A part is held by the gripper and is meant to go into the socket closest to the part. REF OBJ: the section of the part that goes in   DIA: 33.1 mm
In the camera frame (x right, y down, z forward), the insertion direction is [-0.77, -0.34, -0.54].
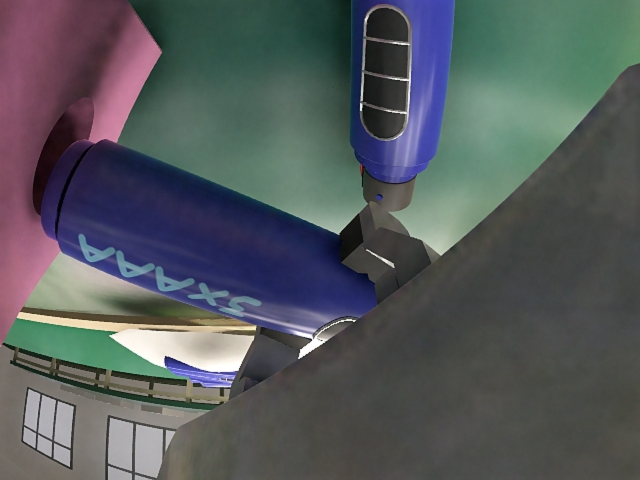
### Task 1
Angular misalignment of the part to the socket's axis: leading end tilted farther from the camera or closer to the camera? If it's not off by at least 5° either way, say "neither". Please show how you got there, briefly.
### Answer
If it were straight, the part would be seen about 71° from end-on
It's seen about 70° from end-on
Its back end leans 71 - 70 = 1° closer to the camera, so its leading end points farther from the camera
Answer: neither
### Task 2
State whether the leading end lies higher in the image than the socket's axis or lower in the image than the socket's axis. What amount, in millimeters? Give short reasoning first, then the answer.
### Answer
Leading end at (60, 185), socket at (64, 156)
Gap along the axis ≈ 2.7 mm
Pushed straight in, it lands at (53, 182)
Its miss has a component of 27.6 px down in the image
Scale that way ≈ 3.76 px/mm
Offset = 27.6 / 3.76 = 7.3 mm
Answer: 7.3 mm lower
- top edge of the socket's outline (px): (92, 101)
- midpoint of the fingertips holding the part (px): (324, 269)
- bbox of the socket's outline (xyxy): [32, 97, 94, 215]
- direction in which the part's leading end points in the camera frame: [-0.78, -0.34, -0.52]
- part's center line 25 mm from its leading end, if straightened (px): (137, 218)
